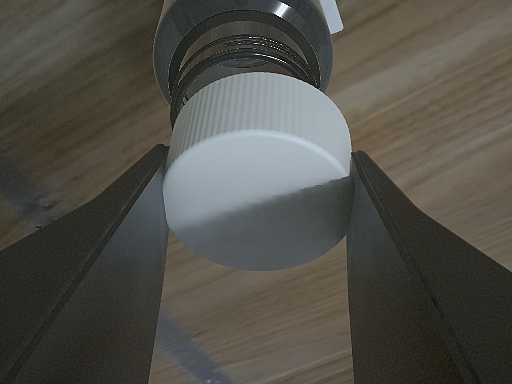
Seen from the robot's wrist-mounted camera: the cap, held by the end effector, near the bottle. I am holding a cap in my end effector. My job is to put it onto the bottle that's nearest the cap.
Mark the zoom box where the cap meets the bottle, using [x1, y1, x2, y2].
[100, 0, 410, 310]
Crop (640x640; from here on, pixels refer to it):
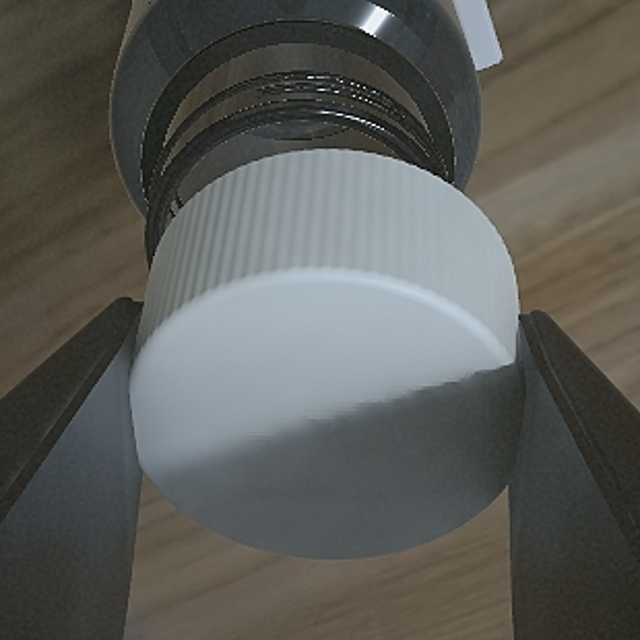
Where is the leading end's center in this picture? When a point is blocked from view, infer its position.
[332, 305]
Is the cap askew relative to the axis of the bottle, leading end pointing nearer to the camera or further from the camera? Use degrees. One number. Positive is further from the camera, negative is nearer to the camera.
-6
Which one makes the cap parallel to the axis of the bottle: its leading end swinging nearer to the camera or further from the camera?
Further
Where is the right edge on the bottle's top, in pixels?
[459, 242]
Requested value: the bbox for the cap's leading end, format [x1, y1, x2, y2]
[149, 149, 517, 434]
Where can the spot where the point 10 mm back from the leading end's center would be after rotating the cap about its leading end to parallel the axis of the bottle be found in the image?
[336, 363]
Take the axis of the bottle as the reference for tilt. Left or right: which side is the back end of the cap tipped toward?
Left
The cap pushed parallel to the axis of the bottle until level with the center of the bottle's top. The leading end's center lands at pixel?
[329, 266]
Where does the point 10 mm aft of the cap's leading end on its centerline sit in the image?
[328, 372]
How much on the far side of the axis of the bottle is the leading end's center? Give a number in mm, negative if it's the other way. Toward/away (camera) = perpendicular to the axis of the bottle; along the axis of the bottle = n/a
+2.0
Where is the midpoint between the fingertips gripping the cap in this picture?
[339, 364]
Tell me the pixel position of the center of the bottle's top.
[301, 251]
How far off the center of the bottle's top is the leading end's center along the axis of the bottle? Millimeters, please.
7.8 mm
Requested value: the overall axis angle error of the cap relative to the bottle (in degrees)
8 degrees
